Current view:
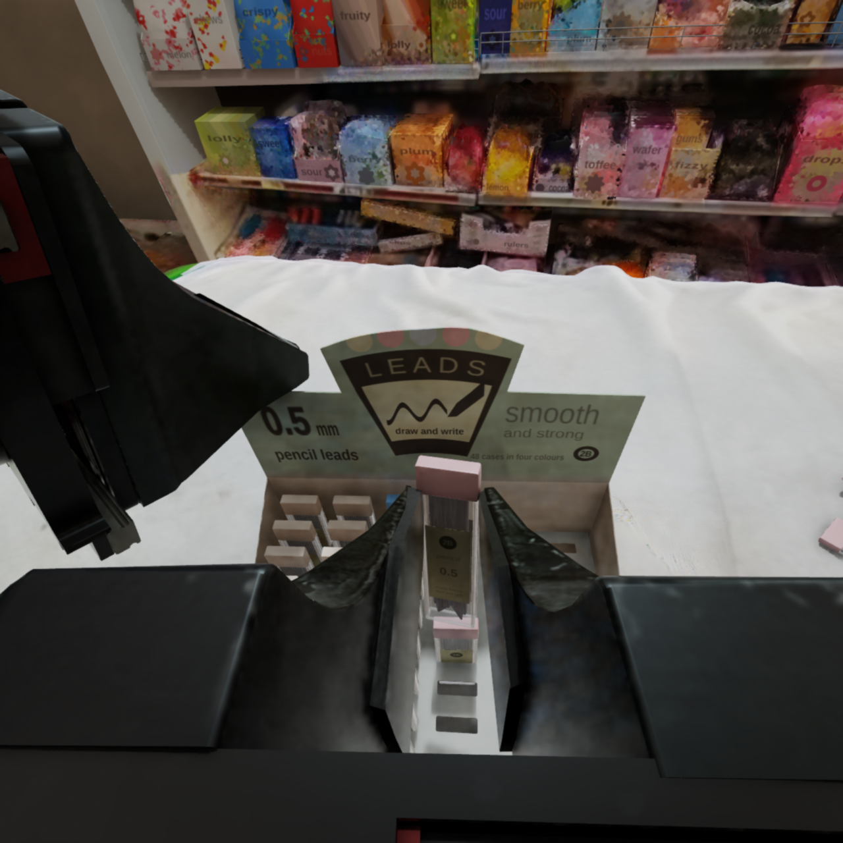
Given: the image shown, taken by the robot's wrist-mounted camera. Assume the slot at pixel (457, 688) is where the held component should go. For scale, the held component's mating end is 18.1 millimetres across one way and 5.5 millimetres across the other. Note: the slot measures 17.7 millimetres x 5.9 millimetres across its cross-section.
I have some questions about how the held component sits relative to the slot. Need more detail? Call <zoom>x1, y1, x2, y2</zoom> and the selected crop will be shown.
<zoom>310, 490, 600, 780</zoom>
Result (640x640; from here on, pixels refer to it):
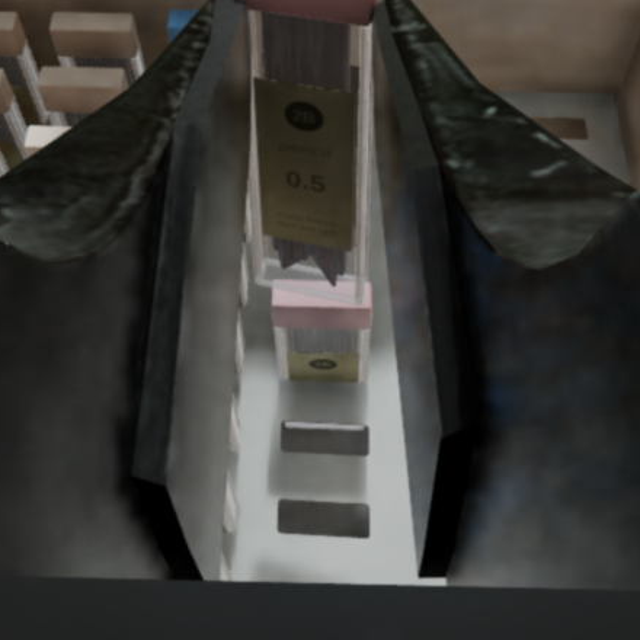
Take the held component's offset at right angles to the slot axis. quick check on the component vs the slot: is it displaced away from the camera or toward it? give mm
away from the camera, 7.7 mm
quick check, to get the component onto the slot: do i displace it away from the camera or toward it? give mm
toward the camera, 7.7 mm
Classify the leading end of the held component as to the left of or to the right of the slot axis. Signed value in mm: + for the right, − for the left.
-1.5
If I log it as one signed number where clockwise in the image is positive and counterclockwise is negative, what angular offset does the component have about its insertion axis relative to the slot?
10°
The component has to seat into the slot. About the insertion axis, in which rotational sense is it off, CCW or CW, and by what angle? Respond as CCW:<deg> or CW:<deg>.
CW:10
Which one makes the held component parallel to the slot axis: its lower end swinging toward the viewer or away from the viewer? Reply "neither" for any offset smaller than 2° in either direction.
away
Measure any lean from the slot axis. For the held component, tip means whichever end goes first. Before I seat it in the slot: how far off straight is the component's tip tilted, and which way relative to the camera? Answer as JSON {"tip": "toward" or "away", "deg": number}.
{"tip": "toward", "deg": 12}
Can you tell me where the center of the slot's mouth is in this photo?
(324, 438)
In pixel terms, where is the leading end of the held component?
(310, 282)
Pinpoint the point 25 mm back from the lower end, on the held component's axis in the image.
(309, 185)
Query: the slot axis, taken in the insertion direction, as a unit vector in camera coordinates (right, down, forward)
[0.06, 0.68, 0.73]
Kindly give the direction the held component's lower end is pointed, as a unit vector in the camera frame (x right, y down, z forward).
[0.04, 0.81, 0.58]
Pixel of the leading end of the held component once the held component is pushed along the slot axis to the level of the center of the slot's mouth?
(315, 397)
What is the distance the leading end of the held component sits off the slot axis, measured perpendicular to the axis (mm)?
7.8 mm
